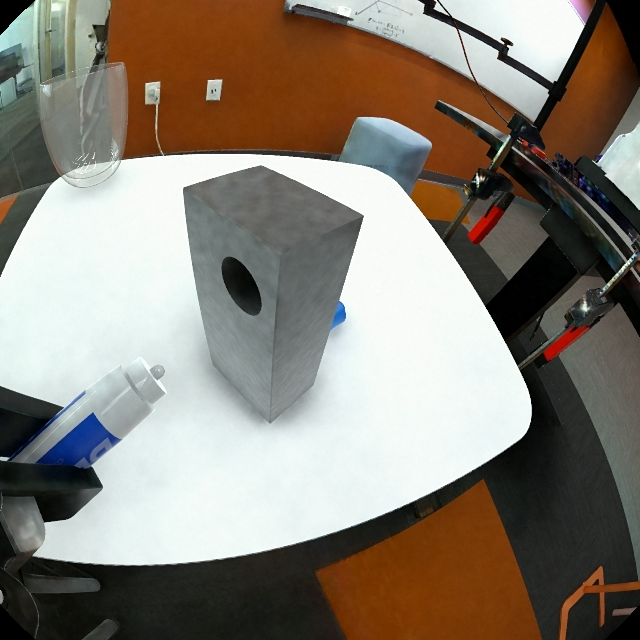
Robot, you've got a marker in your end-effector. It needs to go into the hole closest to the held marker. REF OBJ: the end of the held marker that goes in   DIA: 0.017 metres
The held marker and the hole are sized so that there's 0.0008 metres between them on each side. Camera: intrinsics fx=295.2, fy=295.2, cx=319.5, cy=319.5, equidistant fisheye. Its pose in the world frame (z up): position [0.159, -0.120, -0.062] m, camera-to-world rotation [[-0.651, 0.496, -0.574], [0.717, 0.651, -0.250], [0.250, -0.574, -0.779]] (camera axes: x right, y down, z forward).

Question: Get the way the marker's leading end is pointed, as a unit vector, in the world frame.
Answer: [-0.99, 0.02, 0.15]

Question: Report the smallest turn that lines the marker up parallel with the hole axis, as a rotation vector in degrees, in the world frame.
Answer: [0, -9, 1]

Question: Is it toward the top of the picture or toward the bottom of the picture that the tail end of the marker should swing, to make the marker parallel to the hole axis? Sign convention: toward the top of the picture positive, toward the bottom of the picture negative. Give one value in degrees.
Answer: 3

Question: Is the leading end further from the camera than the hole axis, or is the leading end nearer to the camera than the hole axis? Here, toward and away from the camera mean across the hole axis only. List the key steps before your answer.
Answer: Leading end at [163, 367], hole at [240, 286]
Gap along the axis ≈ 28.9 mm
Pushed straight in, it lands at [242, 315]
Its miss has a component of 12.4 px further from the camera
Scale that way ≈ 1.39 px/mm
Offset = 12.4 / 1.39 = 8.9 mm
=> Further

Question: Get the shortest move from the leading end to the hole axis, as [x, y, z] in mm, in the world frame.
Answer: [0.0, -1.9, 11.5]

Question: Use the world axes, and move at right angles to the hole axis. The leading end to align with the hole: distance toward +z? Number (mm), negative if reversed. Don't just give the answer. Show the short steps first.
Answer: Move toward the bottom of the picture ≈ -7.5 mm, along [0.00, 0.86, -0.51]
Move further from the camera ≈ -8.9 mm, along [0.00, -0.51, -0.86]
z: -7.5 × -0.51 + -8.9 × -0.86 = 11.5 mm
=> 11.5

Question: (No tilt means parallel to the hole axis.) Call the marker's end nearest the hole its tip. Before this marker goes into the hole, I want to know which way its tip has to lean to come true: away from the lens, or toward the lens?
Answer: Away from the lens

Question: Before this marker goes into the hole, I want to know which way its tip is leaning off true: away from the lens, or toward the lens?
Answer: Toward the lens

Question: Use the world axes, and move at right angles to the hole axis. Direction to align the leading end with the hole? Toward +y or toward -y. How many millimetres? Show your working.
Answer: Move toward the bottom of the picture ≈ -7.5 mm, along [0.00, 0.86, -0.51]
Move further from the camera ≈ -8.9 mm, along [0.00, -0.51, -0.86]
y: -7.5 × 0.86 + -8.9 × -0.51 = -1.9 mm
=> 1.9 mm -y

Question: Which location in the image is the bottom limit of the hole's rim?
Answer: [256, 315]

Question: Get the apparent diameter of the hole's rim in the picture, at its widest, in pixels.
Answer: 65

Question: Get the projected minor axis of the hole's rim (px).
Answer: 29

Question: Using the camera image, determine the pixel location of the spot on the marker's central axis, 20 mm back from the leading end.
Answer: [110, 409]

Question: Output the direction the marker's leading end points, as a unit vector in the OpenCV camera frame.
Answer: [0.70, -0.56, 0.45]

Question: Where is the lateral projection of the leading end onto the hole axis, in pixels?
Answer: [150, 340]
